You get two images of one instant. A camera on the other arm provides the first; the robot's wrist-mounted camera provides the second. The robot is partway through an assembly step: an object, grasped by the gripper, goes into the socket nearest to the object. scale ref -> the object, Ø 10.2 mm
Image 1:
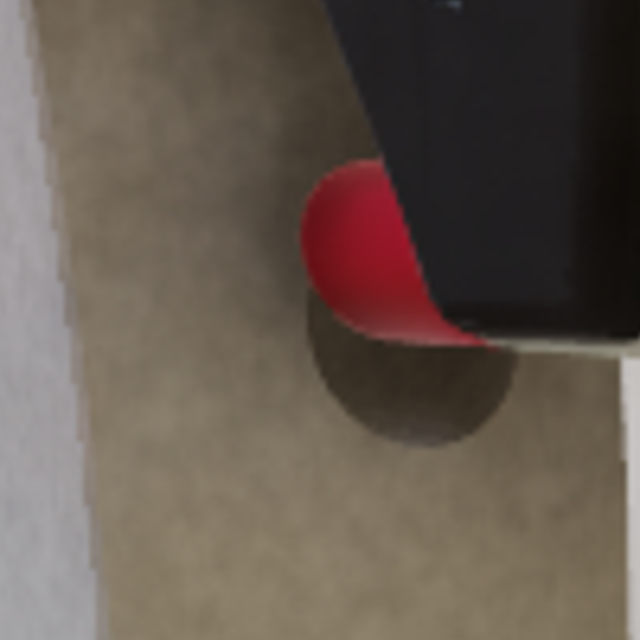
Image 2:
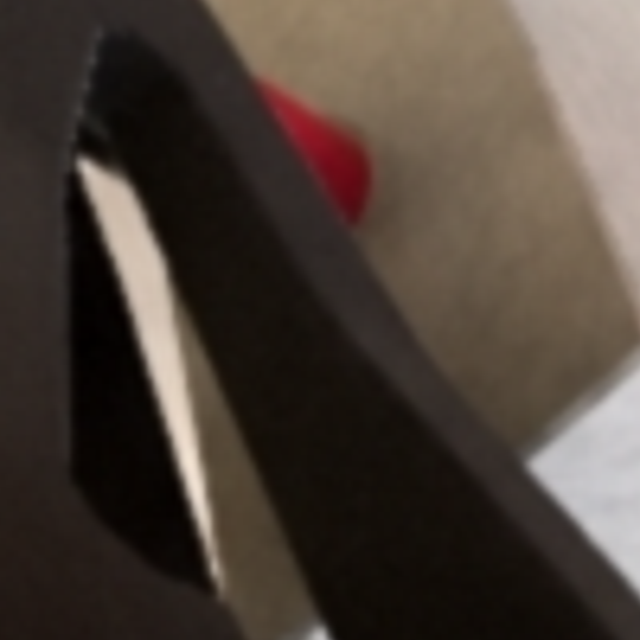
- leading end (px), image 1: [371, 251]
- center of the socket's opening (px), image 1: [414, 328]
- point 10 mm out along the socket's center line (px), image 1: [511, 342]
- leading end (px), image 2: [331, 211]
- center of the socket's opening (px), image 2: [301, 200]
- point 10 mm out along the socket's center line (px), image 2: [194, 141]
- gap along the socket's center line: 0.9 mm
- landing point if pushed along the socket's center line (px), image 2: [341, 216]
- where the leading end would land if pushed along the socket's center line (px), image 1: [363, 250]

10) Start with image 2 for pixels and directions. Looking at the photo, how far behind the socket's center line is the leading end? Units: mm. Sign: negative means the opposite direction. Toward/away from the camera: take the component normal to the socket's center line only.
-5.3

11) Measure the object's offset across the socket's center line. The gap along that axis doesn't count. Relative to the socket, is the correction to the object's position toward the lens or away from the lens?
Away from the lens
